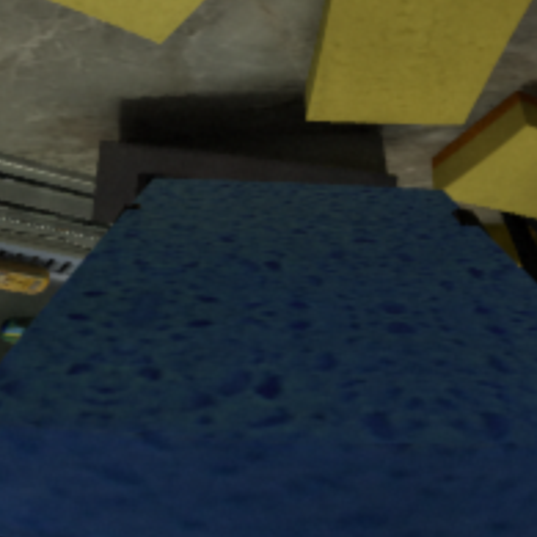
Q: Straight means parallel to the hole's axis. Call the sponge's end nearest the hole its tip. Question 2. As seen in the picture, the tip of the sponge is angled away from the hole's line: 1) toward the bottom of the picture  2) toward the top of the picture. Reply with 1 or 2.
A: 2

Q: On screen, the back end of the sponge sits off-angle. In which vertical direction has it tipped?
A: Down

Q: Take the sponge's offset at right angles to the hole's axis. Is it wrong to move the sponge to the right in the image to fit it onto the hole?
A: Yes

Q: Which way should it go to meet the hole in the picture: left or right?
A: Left

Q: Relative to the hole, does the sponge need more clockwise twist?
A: Yes.

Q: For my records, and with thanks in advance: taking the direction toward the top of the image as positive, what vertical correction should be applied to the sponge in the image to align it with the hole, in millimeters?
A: -2.7 mm
